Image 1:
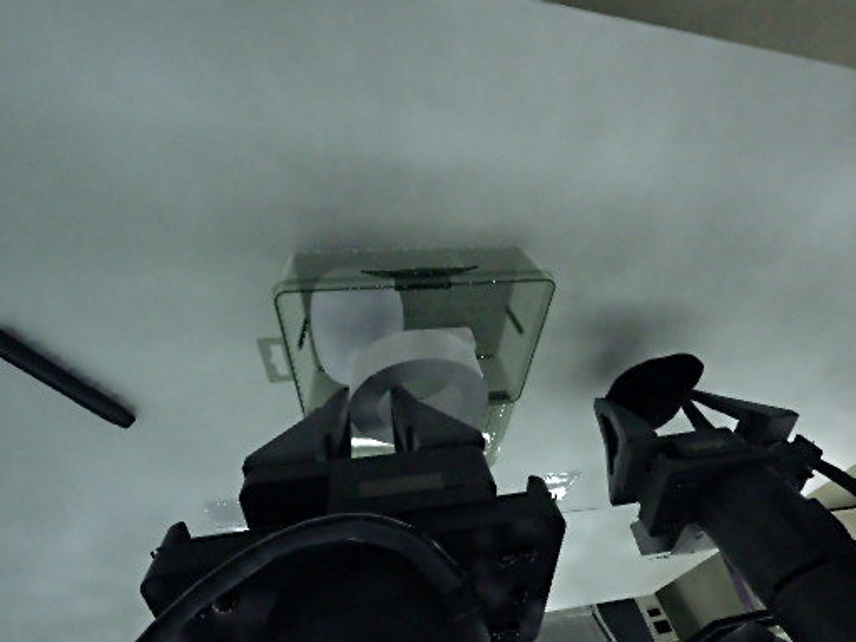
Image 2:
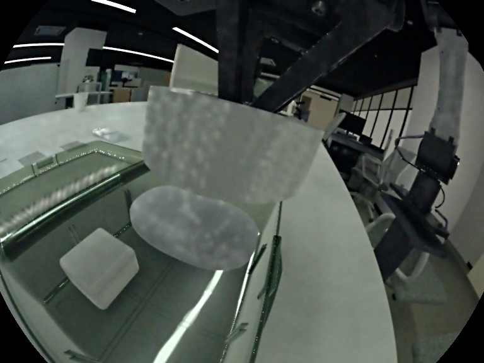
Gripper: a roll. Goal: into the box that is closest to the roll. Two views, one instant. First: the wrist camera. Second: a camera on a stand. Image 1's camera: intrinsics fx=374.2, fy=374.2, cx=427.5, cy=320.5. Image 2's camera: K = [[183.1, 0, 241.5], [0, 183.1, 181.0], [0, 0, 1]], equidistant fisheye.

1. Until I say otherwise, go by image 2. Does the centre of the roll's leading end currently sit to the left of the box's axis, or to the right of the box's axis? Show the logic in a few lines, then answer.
Leading end at (227, 154), box at (161, 218)
Gap along the axis ≈ 37.6 mm
Pushed straight in, it lands at (213, 227)
Its miss has a component of 53.3 px to the right
Scale that way ≈ 2.03 px/mm
Offset = 53.3 / 2.03 = 26.3 mm
So: Right

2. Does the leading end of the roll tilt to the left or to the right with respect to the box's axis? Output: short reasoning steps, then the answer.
Leading end at (227, 154)
20 mm back along its center line: (240, 104)
If it were straight, that would be at (238, 103)
The difference has a component of 2.5 px to the right
At about 2.68 px/mm, that's 2.5 / 2.68 = 0.9 mm
Its tail end leans asin(0.9 / 20) = 3° that way, so its leading end points to the left
So: Left

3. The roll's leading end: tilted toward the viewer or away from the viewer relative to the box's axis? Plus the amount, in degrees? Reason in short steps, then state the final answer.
If it were straight, the roll would be seen about 72° from end-on
It's seen about 72° from end-on
Its tail end leans 72 - 72 = 0°
So: 0 deg
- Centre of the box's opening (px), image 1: (419, 358)
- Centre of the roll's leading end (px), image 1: (415, 375)
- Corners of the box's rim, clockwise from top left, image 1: (274, 293), (556, 280), (517, 401), (306, 422)
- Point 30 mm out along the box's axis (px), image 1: (426, 394)
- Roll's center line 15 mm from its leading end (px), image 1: (419, 397)
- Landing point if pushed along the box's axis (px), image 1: (407, 329)

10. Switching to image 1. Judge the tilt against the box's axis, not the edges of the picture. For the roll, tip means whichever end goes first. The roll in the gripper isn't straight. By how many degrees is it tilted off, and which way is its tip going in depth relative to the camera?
3°, tip away from the camera

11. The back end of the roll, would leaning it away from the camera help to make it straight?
Yes

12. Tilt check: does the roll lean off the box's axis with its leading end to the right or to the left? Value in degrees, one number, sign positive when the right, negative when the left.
0
